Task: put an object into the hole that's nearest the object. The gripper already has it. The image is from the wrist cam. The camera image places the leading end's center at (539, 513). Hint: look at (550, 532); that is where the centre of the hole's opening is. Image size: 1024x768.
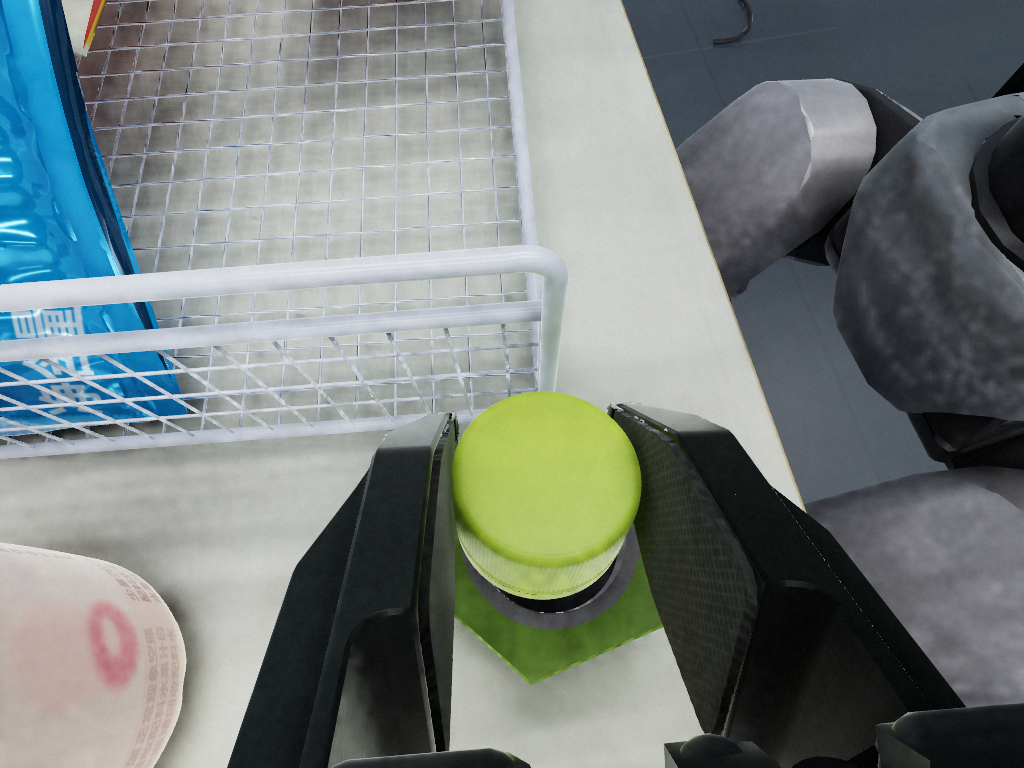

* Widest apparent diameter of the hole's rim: 156 px
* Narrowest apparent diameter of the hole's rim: 150 px
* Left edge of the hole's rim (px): (474, 532)
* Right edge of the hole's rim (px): (625, 531)
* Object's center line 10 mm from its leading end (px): (543, 490)
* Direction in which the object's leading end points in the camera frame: [-0.02, 0.56, 0.83]
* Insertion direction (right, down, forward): [0.03, 0.36, 0.93]
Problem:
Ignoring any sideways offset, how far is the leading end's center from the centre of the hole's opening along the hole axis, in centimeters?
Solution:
Hard to tell when looking along the axis: roughly 1.00 to 2.40 cm. A look from the side would settle it.
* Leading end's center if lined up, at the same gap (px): (554, 517)
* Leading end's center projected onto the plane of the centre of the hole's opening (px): (538, 528)
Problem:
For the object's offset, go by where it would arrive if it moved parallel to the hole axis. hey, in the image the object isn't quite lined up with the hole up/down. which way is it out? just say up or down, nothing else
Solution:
up
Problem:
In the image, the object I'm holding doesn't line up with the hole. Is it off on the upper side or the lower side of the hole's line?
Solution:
upper
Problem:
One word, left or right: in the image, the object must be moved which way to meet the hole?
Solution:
right
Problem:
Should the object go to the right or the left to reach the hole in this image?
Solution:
The right
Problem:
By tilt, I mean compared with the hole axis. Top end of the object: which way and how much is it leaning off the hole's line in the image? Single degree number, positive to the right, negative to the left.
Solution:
3°
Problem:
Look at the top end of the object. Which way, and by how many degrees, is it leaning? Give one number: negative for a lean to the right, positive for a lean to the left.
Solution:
-3°
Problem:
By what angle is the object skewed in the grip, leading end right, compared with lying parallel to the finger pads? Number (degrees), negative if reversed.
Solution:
0
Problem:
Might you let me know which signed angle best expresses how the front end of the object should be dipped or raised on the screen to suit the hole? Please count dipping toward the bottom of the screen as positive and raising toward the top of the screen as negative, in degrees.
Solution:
-12°
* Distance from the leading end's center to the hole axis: 0.26 cm
